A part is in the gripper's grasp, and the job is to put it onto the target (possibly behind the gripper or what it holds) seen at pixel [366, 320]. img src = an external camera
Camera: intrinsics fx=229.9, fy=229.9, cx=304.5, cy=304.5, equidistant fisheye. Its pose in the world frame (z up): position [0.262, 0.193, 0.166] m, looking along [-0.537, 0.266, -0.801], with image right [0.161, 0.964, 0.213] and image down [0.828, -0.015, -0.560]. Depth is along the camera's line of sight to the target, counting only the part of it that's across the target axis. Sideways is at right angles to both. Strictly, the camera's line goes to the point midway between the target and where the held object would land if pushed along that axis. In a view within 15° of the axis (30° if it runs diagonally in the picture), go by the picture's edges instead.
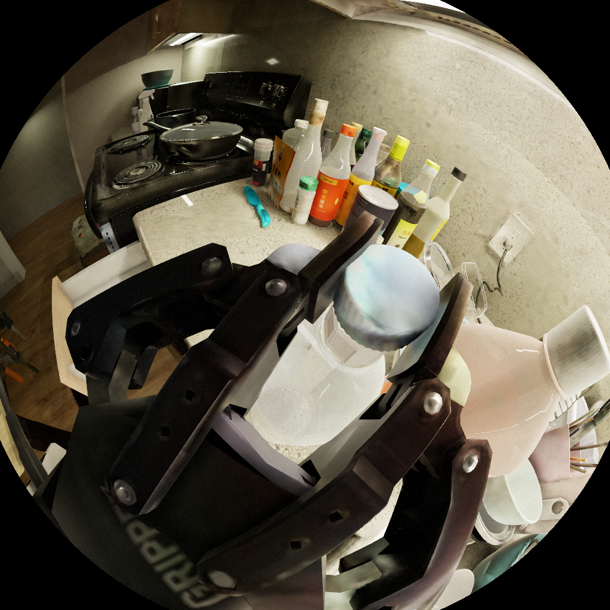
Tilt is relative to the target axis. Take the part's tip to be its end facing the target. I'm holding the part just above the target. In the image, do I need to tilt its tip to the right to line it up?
No

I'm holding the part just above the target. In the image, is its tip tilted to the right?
Yes

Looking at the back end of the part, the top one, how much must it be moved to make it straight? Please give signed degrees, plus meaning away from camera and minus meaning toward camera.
+9°

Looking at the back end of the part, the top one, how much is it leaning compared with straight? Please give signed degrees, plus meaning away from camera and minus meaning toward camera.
-9°

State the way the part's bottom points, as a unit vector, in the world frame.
[-0.07, 0.14, -0.99]

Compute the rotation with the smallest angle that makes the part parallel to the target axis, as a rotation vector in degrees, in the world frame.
[-8, -4, 0]

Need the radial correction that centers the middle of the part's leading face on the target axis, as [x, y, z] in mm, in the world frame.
[1.2, -2.0, 0.0]

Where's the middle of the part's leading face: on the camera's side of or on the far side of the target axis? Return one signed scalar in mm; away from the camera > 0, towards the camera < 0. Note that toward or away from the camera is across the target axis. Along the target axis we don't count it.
2

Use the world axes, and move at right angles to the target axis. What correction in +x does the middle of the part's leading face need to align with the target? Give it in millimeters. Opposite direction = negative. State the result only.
1

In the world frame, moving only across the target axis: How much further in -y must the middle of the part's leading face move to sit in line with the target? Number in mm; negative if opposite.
2
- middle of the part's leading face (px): (379, 306)
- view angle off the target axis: 41°
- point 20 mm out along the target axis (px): (394, 285)
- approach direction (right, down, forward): [-0.21, 0.56, 0.80]
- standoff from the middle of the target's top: 7 mm
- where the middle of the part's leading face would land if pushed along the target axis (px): (370, 317)
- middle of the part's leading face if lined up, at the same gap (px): (375, 309)
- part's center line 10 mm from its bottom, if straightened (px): (393, 288)
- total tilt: 9°
